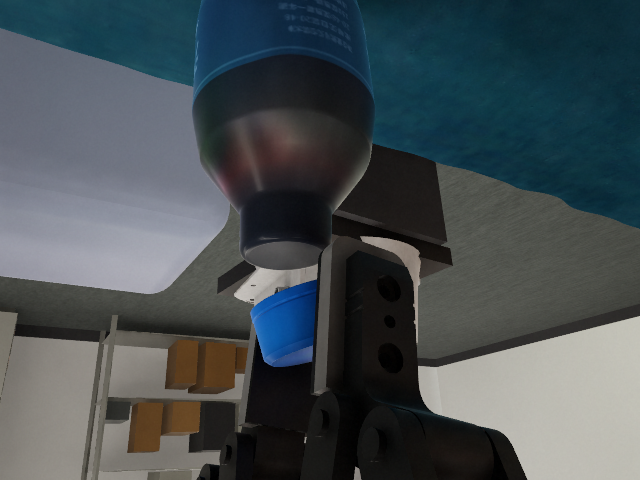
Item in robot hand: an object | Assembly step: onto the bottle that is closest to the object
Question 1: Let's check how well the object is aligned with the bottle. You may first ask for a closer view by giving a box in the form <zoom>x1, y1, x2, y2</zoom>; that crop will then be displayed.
<zoom>170, 190, 420, 440</zoom>
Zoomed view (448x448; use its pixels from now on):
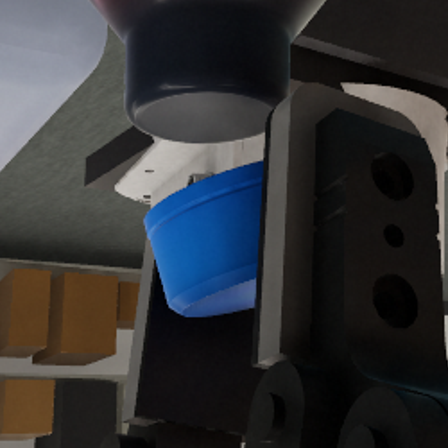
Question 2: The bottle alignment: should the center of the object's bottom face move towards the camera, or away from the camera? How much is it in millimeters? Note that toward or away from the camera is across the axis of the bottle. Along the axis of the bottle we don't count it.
away, 7.6 mm
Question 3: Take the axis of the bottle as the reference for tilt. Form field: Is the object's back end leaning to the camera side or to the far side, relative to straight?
The back end leans 2.9° to the far side.
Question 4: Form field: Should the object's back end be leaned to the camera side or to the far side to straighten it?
The back end should be leaned 2.9° to the camera side.
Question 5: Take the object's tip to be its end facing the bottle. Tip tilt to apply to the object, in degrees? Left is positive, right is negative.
-13.5°
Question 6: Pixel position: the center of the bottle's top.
(207, 118)
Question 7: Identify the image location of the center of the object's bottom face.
(254, 192)
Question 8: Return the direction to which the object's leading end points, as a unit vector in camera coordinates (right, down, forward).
[-0.27, -0.90, 0.34]
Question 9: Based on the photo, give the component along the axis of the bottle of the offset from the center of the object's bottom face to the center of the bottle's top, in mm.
15.3 mm
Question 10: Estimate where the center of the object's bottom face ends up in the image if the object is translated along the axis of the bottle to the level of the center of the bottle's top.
(251, 99)
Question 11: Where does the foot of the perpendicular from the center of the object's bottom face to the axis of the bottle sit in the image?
(208, 207)
